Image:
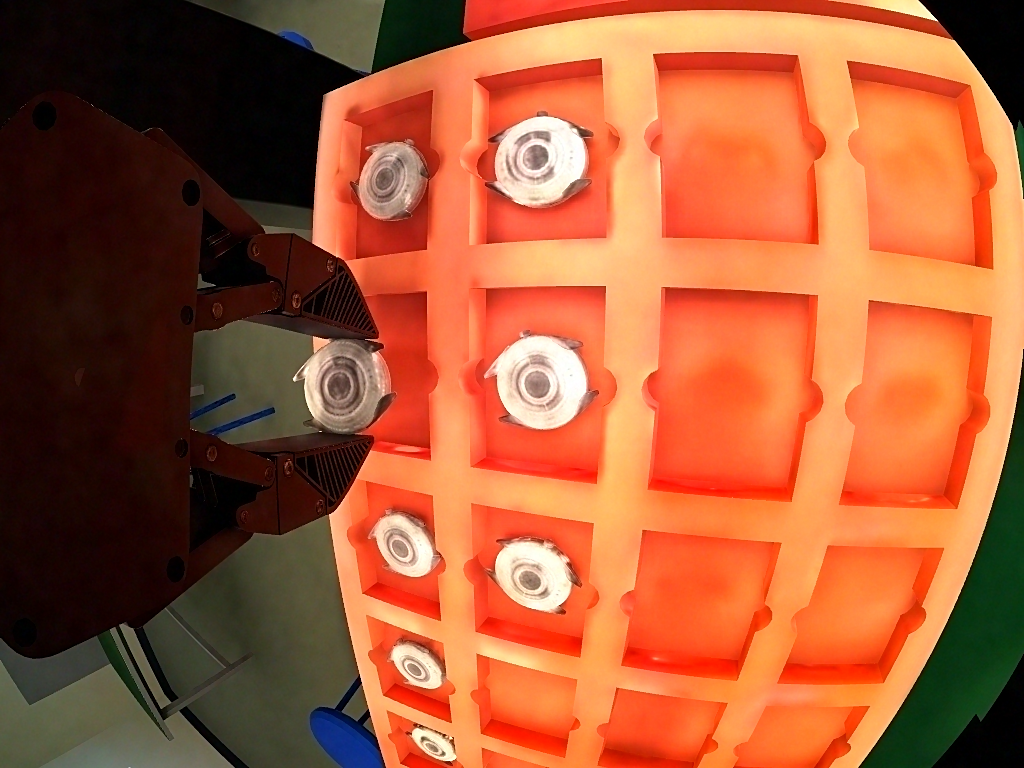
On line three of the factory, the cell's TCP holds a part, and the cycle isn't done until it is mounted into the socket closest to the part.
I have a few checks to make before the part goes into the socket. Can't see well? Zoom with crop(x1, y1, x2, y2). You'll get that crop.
crop(210, 220, 540, 550)
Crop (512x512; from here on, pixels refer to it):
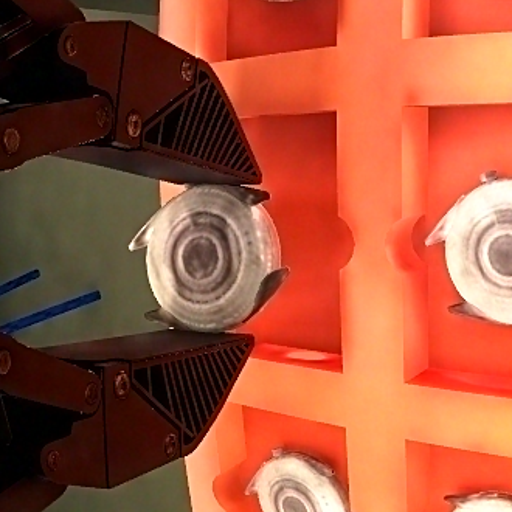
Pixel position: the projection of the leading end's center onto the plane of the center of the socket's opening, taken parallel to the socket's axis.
(278, 243)
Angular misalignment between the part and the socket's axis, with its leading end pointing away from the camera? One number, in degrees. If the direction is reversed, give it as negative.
17
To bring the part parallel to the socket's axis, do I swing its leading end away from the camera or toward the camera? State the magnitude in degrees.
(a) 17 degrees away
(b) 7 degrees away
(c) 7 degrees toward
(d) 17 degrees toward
d
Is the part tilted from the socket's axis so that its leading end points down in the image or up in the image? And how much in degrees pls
8 degrees down
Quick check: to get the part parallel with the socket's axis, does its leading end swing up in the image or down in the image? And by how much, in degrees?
8 degrees up
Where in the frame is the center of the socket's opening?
(264, 241)
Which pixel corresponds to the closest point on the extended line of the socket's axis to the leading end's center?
(203, 256)
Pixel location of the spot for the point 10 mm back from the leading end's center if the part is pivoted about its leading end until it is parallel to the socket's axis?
(193, 264)
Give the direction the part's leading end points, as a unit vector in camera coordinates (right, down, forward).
[0.17, 0.03, 0.99]
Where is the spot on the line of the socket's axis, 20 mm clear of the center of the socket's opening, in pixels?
(221, 251)
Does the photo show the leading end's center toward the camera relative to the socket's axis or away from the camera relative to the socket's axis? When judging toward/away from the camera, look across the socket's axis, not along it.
toward
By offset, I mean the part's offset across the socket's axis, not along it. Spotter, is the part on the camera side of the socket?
Yes
